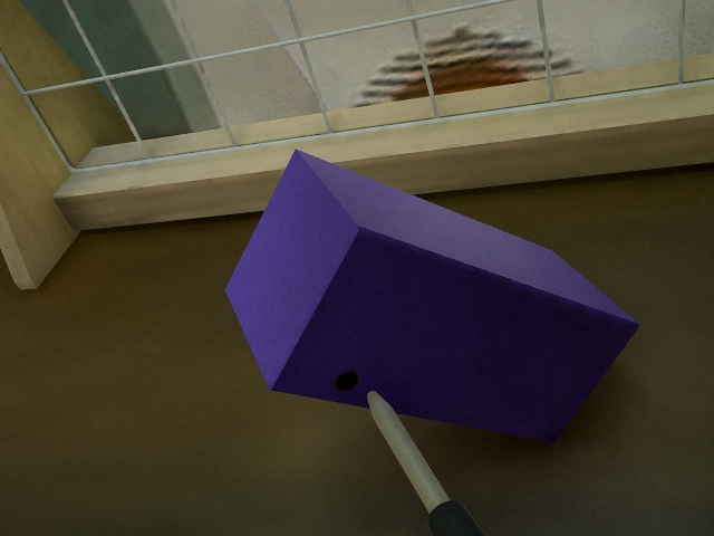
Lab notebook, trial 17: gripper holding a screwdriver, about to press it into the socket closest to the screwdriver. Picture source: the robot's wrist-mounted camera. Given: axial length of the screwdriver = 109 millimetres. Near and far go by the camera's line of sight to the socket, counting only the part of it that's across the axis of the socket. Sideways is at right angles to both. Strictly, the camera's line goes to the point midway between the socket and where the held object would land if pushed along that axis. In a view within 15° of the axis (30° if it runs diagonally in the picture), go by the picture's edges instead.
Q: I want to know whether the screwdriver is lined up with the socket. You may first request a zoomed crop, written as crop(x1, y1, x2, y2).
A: crop(310, 350, 470, 510)
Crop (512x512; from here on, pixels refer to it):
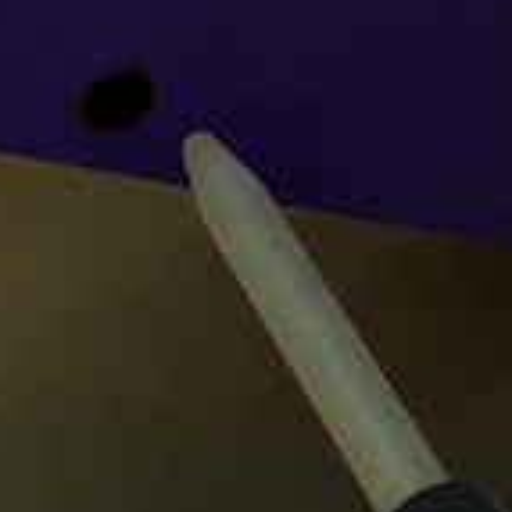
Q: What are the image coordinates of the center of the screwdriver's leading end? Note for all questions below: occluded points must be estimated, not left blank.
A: (197, 144)
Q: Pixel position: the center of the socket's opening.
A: (118, 101)
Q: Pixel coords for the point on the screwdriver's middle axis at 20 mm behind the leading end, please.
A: (321, 346)
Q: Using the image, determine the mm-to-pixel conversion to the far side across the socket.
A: 9.8
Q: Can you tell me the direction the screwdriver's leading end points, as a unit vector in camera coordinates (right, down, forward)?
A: [-0.38, -0.53, 0.76]
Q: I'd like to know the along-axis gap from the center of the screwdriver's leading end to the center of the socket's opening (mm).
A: 6
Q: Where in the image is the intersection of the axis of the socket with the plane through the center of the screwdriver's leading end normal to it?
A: (148, 152)
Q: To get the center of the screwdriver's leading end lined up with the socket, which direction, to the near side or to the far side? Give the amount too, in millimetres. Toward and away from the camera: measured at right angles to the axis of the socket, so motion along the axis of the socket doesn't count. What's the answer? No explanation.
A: 2 mm to the near side
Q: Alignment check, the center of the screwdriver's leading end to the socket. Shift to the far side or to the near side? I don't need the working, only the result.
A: Near side
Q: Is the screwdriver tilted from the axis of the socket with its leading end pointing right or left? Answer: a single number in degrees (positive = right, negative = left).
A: 0
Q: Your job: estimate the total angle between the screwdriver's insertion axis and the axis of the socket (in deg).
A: 2
